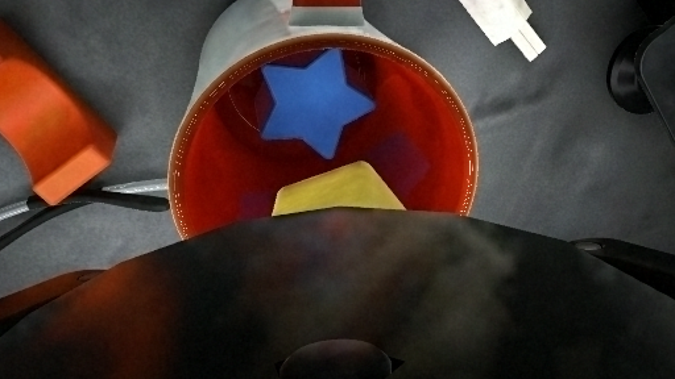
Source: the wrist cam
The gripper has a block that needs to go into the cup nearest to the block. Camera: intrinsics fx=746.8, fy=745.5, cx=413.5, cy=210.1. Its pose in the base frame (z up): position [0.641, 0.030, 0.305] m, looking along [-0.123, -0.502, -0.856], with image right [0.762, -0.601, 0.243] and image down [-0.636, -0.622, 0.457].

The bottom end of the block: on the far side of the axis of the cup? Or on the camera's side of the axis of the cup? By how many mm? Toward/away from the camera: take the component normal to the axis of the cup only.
7.2 mm to the far side
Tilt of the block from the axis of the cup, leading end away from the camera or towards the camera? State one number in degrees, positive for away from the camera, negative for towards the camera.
10
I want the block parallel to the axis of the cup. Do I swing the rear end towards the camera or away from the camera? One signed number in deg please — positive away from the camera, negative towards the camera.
10
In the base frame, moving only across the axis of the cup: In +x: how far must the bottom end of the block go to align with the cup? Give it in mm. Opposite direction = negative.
3.5
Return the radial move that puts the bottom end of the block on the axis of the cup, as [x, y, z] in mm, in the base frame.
[3.5, 6.3, 0.0]
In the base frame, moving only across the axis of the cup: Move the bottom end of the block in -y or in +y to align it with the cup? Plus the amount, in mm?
6.3 mm +y
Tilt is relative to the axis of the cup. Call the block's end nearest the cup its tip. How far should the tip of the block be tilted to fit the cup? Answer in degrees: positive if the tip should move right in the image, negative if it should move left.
-7°
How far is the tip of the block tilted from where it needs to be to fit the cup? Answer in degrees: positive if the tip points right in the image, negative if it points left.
+7°
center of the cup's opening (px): [331, 188]
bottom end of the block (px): [343, 229]
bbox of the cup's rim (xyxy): [183, 48, 467, 306]
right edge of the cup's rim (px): [465, 143]
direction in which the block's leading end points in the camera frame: [-0.09, -0.35, 0.93]
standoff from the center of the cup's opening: 12.2 mm
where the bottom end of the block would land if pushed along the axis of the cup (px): [336, 209]
